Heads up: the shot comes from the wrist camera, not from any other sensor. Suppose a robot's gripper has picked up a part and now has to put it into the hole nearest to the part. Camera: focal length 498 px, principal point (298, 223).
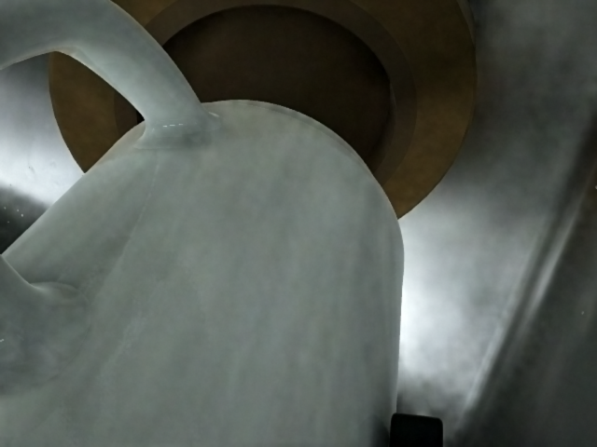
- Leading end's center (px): (261, 211)
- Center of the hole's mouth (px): (268, 131)
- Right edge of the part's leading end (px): (384, 233)
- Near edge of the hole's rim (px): (269, 4)
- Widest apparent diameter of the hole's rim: 259 px
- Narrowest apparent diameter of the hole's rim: 213 px
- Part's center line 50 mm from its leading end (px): (190, 372)
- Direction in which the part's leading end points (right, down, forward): [0.22, -0.63, 0.74]
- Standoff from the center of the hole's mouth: 28.2 mm
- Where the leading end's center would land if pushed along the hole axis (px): (262, 144)
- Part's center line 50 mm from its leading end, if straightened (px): (259, 392)

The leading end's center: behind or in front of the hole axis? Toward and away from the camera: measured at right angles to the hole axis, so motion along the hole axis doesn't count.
Behind

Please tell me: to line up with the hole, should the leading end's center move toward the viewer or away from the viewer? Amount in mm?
Toward, 4.8 mm

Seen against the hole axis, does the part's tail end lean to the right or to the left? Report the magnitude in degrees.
Left, 15°

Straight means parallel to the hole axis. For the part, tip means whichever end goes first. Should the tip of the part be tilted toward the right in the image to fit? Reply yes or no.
no

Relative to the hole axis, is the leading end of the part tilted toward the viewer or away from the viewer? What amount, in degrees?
Away, 6°

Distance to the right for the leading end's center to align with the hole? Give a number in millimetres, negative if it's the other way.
1.6
